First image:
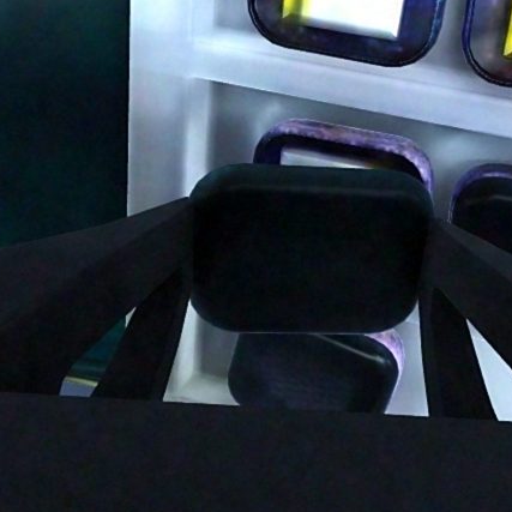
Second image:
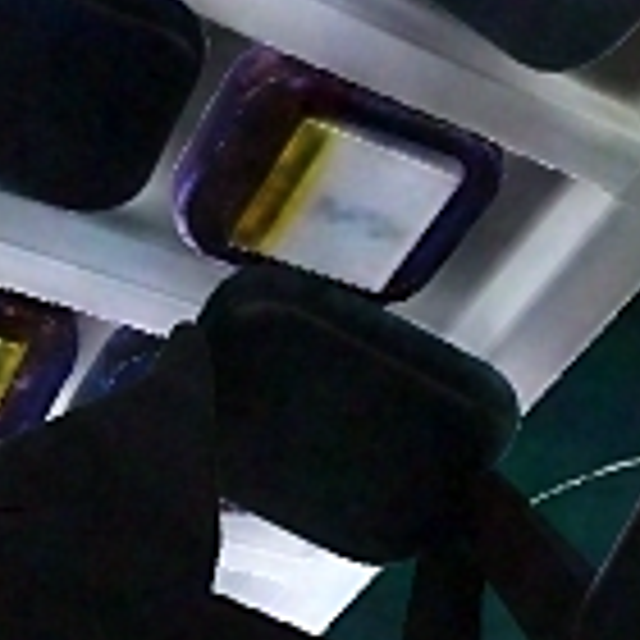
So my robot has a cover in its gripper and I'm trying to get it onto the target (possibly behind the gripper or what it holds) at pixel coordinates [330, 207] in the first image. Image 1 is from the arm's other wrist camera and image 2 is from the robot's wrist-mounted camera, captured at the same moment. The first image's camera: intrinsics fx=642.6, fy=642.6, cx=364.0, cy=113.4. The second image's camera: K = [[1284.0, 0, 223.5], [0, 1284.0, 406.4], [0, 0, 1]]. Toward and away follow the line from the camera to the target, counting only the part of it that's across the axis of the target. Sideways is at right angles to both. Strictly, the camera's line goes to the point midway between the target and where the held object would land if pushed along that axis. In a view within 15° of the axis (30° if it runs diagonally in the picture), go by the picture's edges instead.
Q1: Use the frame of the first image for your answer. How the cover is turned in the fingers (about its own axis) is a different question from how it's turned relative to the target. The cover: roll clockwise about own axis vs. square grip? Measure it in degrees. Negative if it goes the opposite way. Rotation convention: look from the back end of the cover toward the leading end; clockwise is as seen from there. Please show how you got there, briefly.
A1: Across its leading end, its midline runs from [187, 249] to [426, 255]
Square in the fingers, that would run from [187, 247] to [426, 256]
So it's rolled about 1° counterclockwise
So: -1
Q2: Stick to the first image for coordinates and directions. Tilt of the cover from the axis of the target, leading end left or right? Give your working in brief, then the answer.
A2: Leading end at [310, 252]
10 mm back along its center line: [311, 286]
If it were straight, that would be at [294, 279]
The difference has a component of 18.3 px right
At about 5.58 px/mm, that's 18.3 / 5.58 = 3.3 mm
Its back end leans asin(3.3 / 10) = 19° that way, so its leading end points left
So: left
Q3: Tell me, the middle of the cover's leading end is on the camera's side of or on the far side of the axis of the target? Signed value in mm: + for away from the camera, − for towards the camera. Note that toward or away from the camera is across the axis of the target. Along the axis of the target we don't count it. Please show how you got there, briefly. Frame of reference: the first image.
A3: The first image: leading end at [310, 252], target at [330, 207]
The second image: leading end at [328, 422], target at [345, 212]
Let g be the gap along the axis, d the offset away from the first image's camera, and s the offset to the right in the first image
s ≈ 1.2 mm
In the first image it looks 9.4 mm out along the axis: 0.48 g + 0.88 d - 0.01 s = 9.4
In the second image it looks 27.2 mm out along the axis: 0.64 g - 0.35 d - 0.69 s = 27.2
Solving: g = 38.2 mm, d = -10.2 mm
So: -10.2
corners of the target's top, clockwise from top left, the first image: [280, 147], [393, 169], [379, 264], [271, 241]
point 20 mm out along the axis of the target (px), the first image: [308, 243]
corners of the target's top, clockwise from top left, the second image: [305, 113], [470, 176], [379, 297], [223, 247]
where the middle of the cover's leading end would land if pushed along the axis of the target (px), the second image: [291, 244]
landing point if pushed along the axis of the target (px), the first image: [352, 178]
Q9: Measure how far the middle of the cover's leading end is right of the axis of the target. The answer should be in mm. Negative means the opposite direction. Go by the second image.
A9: -9.4
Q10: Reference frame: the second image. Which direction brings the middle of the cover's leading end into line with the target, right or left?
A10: right
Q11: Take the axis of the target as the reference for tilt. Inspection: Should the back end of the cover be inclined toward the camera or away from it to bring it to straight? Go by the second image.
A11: The back end should be inclined 17° away from the camera.
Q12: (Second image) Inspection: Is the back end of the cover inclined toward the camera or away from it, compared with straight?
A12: The back end is inclined 17° toward the camera.
